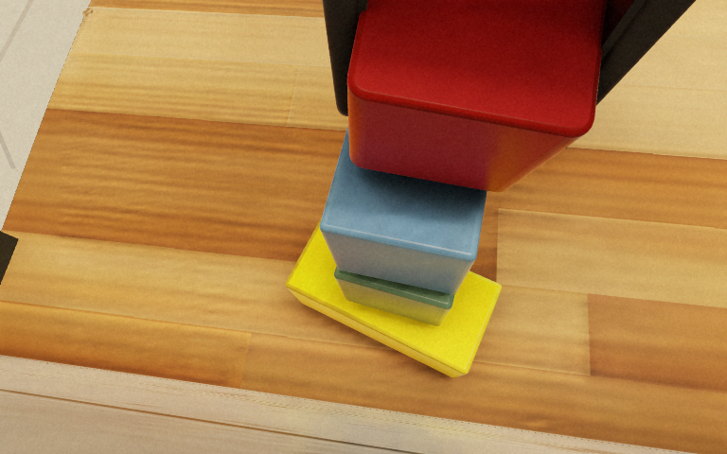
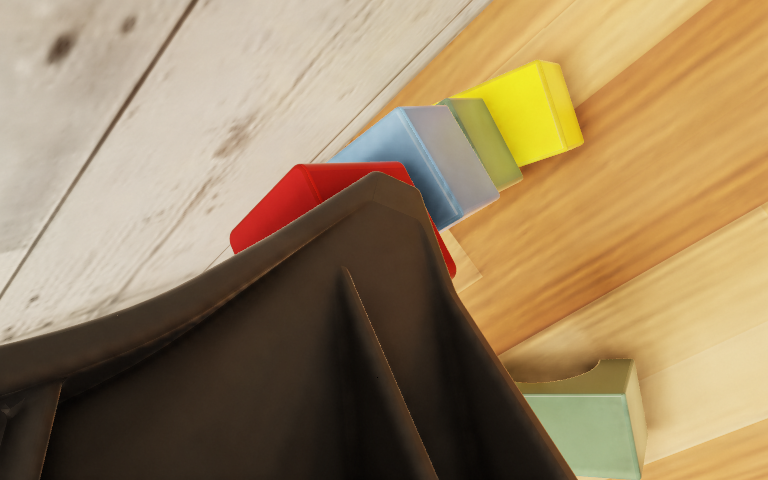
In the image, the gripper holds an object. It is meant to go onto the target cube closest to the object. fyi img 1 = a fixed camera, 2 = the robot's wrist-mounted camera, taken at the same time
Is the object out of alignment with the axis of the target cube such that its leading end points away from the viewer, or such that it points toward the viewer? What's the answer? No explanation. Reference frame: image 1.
Away
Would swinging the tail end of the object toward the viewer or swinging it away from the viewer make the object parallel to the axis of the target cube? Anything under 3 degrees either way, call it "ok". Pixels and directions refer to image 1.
Away
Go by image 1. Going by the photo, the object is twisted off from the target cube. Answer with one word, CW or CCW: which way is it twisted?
CCW
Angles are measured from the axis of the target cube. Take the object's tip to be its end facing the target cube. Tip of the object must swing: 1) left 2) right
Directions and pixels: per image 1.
2
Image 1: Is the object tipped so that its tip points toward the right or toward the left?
Its tip points toward the left.
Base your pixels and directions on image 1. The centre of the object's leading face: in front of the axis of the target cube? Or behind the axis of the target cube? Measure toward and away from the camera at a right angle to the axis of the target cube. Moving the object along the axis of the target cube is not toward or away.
Behind
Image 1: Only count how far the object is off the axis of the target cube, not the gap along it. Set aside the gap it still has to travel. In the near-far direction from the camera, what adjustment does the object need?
Move it nearer the camera.
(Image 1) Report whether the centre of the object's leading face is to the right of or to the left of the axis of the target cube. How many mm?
4 mm right
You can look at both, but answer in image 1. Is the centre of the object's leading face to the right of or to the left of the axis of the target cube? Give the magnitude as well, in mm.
4 mm right
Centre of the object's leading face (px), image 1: (440, 105)
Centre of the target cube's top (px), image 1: (411, 172)
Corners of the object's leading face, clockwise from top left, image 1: (375, 18), (529, 46), (509, 196), (346, 166)
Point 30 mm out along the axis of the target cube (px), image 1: (418, 63)
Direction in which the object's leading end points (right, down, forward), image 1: [-0.02, 0.15, 0.99]
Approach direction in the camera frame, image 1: [0.07, 0.35, 0.93]
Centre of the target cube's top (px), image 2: (383, 192)
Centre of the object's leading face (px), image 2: (387, 245)
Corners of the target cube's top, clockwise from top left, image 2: (312, 171), (397, 104), (463, 215), (371, 271)
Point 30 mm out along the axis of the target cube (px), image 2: (309, 214)
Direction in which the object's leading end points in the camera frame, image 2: [0.65, -0.12, 0.75]
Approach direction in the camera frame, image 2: [0.48, -0.22, 0.85]
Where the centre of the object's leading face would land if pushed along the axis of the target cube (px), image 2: (398, 240)
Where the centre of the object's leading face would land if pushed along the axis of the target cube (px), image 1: (437, 123)
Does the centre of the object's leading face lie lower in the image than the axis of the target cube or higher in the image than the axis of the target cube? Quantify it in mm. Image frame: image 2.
12 mm lower
